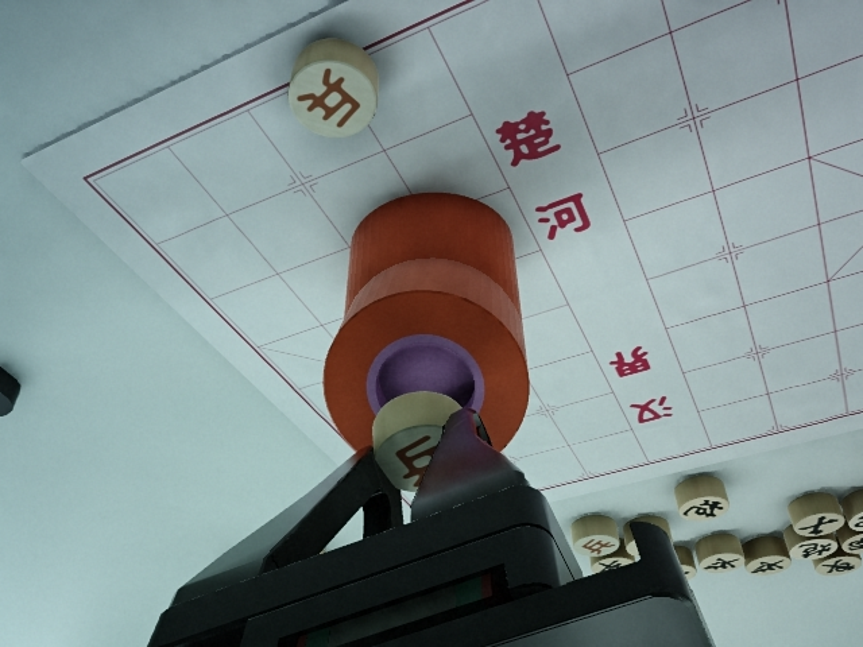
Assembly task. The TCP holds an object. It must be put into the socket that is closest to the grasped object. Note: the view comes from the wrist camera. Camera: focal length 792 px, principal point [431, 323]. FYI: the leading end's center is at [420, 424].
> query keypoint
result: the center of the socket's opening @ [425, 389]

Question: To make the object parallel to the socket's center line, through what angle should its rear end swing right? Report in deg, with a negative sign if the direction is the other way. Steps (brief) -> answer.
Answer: Leading end at [420, 424]
10 mm back along its center line: [423, 453]
If it were straight, that would be at [417, 443]
The difference has a component of 7.8 px right
At about 4.01 px/mm, that's 7.8 / 4.01 = 1.9 mm
Its rear end leans asin(1.9 / 10) = 11° that way, so its leading end points left
Answer: -11

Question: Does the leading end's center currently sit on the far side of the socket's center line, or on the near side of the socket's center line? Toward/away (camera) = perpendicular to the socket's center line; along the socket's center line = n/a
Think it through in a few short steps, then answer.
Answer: Leading end at [420, 424], socket at [425, 389]
Gap along the axis ≈ 14.4 mm
Pushed straight in, it lands at [424, 400]
Its miss has a component of 10.9 px to the far side
Scale that way ≈ 3.27 px/mm
Offset = 10.9 / 3.27 = 3.3 mm
Answer: far side

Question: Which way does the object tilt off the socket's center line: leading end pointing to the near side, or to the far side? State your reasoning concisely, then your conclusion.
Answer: If it were straight, the object would be seen about 28° from end-on
It's seen about 45° from end-on
Its rear end leans 45 - 28 = 17° to the far side, so its leading end points to the near side
Answer: near side
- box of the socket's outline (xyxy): [375, 343, 475, 433]
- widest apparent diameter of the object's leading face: 95 px
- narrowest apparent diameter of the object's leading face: 67 px
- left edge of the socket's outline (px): [375, 381]
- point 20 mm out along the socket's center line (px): [419, 423]
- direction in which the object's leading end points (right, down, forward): [-0.09, -0.61, 0.79]
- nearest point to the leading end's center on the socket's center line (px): [421, 413]
